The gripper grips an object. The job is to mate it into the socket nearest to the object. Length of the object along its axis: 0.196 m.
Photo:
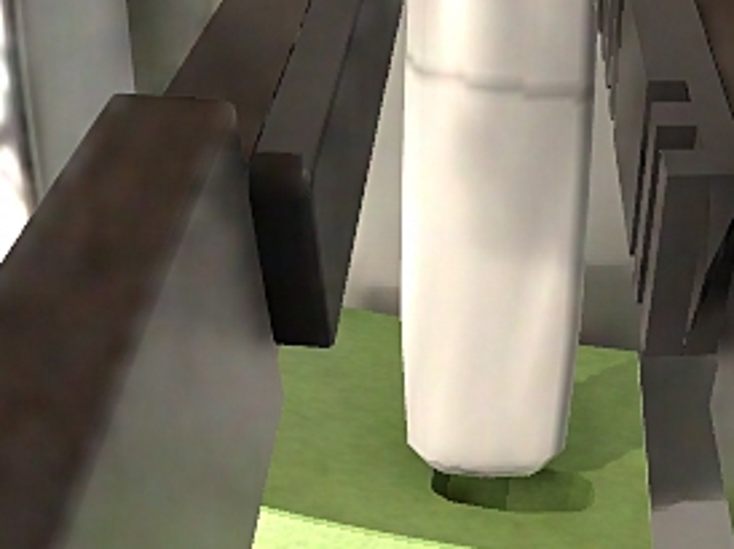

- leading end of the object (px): [485, 465]
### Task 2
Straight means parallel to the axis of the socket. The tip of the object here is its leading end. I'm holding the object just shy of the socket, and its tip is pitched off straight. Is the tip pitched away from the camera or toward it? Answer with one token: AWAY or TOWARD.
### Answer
AWAY
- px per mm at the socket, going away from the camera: 4.4
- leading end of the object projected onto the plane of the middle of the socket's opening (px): [484, 474]
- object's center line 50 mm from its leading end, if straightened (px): [539, 99]
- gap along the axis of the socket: 1.4 mm
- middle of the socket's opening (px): [513, 487]
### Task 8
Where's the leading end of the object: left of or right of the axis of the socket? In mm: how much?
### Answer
left, 4.0 mm
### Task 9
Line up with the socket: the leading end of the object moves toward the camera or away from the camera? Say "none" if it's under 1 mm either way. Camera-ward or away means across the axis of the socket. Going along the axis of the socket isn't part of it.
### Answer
toward
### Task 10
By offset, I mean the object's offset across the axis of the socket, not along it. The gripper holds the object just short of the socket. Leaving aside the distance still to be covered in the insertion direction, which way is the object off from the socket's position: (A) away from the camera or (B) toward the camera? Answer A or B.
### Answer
A
